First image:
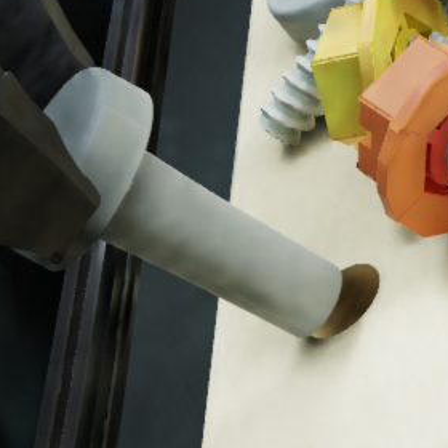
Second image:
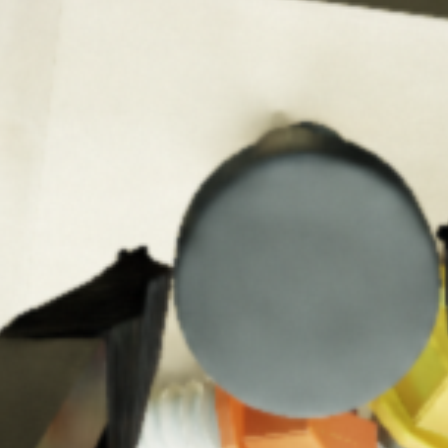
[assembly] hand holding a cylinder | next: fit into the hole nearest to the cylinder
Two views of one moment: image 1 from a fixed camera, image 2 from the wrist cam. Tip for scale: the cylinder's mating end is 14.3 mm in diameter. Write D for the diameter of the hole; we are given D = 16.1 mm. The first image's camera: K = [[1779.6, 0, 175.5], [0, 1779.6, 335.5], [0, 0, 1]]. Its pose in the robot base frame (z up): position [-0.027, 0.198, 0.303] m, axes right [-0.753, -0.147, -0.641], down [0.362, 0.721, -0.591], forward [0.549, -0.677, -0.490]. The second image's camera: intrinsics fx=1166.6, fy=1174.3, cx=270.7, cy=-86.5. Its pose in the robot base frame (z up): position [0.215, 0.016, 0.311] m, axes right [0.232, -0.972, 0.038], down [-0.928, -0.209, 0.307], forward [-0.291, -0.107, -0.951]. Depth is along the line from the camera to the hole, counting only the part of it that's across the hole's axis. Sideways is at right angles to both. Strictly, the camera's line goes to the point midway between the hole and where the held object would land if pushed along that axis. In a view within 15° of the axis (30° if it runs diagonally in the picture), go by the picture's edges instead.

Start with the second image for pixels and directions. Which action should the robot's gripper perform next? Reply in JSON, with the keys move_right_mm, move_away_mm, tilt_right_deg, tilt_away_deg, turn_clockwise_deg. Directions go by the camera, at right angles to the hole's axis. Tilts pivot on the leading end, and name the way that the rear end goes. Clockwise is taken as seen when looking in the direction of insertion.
{"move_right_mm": 2.8, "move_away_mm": 2.5, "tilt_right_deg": -1, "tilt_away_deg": 15, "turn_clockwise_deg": 0}
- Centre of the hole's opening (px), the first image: (341, 300)
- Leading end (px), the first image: (317, 302)
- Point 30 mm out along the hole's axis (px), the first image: (233, 191)
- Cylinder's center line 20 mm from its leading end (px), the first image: (223, 250)
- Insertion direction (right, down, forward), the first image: [0.64, 0.59, 0.49]
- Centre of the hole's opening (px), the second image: (305, 164)
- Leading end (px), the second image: (288, 167)
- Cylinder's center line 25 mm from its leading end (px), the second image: (296, 213)
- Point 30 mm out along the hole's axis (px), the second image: (319, 270)
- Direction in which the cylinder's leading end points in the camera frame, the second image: [-0.03, -0.04, 1.00]
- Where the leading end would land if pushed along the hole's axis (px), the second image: (287, 153)
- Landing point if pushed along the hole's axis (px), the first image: (333, 317)
